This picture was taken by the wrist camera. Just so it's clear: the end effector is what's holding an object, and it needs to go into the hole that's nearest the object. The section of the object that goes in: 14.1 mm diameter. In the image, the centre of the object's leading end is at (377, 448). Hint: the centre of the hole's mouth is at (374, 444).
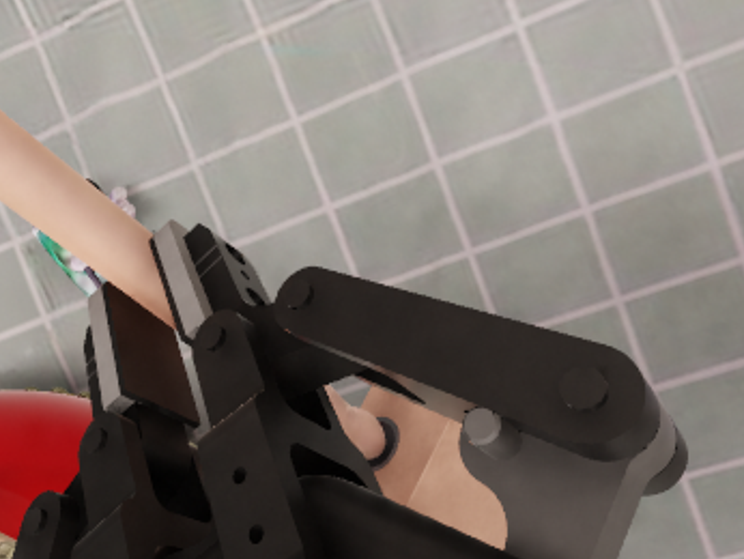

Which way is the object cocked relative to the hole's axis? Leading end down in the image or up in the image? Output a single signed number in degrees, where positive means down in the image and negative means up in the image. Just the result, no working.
1

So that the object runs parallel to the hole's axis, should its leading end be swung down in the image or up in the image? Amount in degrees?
up, 1°

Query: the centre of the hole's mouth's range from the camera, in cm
21.7 cm

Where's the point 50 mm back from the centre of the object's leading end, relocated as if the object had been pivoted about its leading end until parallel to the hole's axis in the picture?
(271, 368)

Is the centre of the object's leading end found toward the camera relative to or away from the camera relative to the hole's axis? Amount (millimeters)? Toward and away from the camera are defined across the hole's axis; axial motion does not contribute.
toward, 4 mm

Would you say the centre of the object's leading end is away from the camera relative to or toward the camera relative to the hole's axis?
toward

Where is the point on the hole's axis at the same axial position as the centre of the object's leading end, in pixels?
(371, 442)

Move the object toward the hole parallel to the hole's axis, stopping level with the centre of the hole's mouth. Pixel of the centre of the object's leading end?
(380, 450)

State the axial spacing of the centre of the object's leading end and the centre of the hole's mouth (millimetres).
2 mm

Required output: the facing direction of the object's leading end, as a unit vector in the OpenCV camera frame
[0.66, 0.58, 0.48]

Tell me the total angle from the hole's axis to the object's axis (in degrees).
1°
